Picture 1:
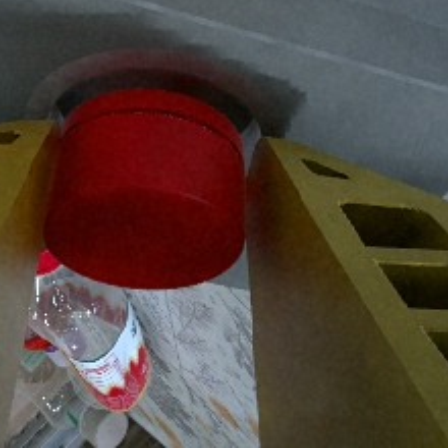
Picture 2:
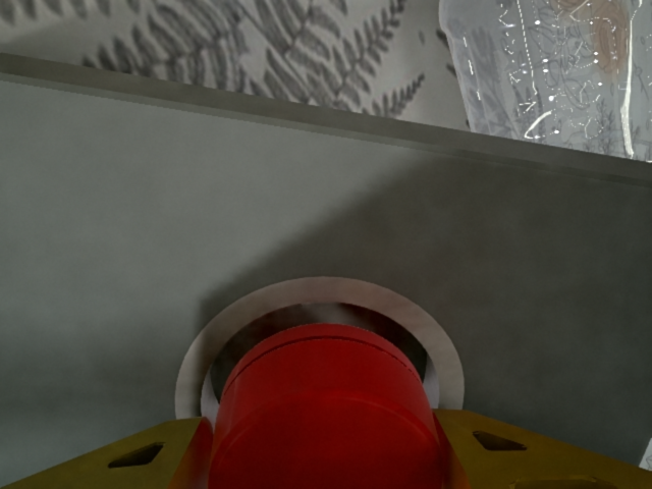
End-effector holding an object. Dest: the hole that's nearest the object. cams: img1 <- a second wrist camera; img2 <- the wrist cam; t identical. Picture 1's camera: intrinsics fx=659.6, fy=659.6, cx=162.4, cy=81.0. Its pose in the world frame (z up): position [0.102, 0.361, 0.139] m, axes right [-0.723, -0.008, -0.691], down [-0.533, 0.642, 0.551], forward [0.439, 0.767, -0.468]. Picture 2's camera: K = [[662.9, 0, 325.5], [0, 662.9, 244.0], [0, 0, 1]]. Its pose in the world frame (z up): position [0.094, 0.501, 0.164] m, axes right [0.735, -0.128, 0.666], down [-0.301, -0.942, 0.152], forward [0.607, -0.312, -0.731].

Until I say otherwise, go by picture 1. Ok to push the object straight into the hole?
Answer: Yes. It's lined up and straight, so push it straight in.
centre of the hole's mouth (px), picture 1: (151, 145)
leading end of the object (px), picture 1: (149, 151)
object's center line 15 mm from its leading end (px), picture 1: (141, 234)
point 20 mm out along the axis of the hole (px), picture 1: (141, 258)
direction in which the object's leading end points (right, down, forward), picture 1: [0.06, -0.73, 0.68]
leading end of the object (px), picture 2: (323, 413)
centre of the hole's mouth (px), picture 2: (322, 408)
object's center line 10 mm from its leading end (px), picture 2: (326, 459)
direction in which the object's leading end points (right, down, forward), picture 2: [-0.04, -0.36, 0.93]
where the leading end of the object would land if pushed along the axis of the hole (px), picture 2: (323, 408)
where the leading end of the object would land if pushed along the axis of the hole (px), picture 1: (150, 145)
